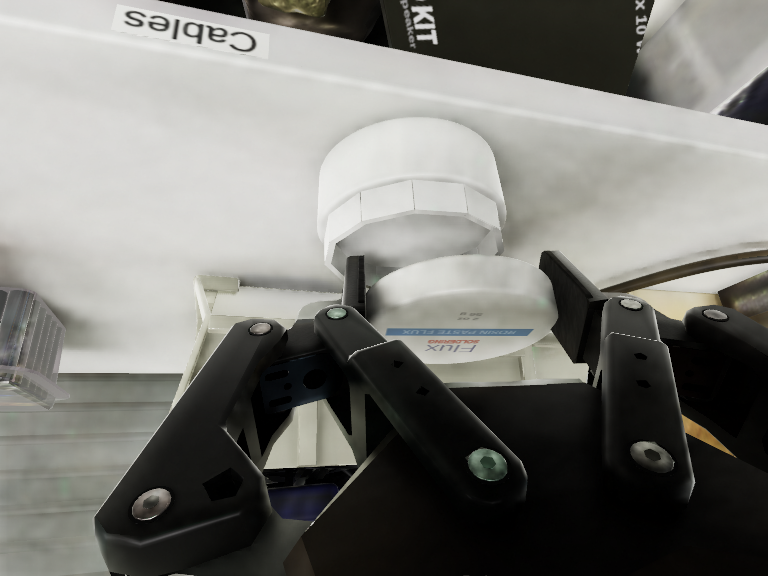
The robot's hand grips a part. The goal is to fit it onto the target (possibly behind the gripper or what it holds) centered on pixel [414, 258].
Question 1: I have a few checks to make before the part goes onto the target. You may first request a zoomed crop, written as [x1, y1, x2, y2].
[200, 20, 650, 470]
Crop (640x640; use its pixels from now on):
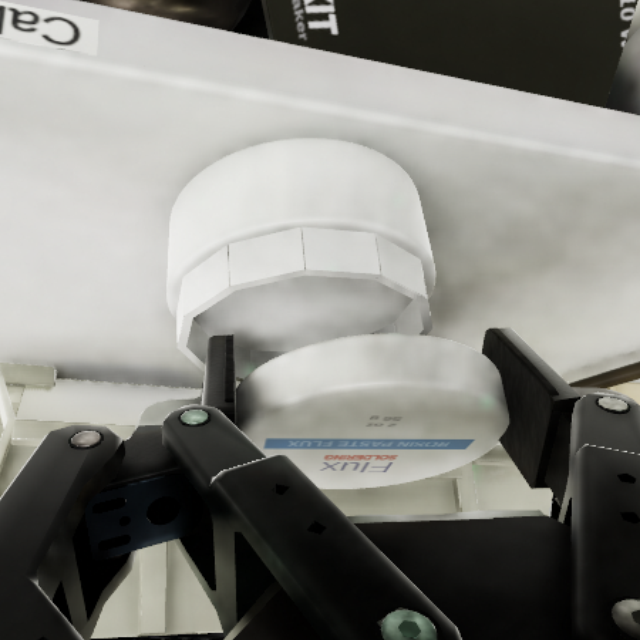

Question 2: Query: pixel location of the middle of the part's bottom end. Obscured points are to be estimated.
[362, 399]

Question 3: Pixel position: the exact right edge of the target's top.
[433, 323]

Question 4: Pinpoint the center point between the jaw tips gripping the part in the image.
[354, 358]

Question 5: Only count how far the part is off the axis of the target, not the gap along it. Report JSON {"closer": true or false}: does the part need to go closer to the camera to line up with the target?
{"closer": true}

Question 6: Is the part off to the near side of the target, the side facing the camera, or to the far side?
far

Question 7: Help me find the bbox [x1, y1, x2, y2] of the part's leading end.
[230, 330, 499, 447]

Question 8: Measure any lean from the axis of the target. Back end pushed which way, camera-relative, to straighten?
Away from the camera.

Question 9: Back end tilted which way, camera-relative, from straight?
Toward the camera.

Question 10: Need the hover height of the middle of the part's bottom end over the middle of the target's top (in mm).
9.6

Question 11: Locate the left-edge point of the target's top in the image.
[181, 352]

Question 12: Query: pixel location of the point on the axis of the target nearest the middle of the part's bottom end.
[308, 377]

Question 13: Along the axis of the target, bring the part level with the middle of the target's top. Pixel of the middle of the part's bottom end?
[357, 363]

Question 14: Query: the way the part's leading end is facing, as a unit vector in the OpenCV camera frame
[-0.04, -0.89, 0.46]
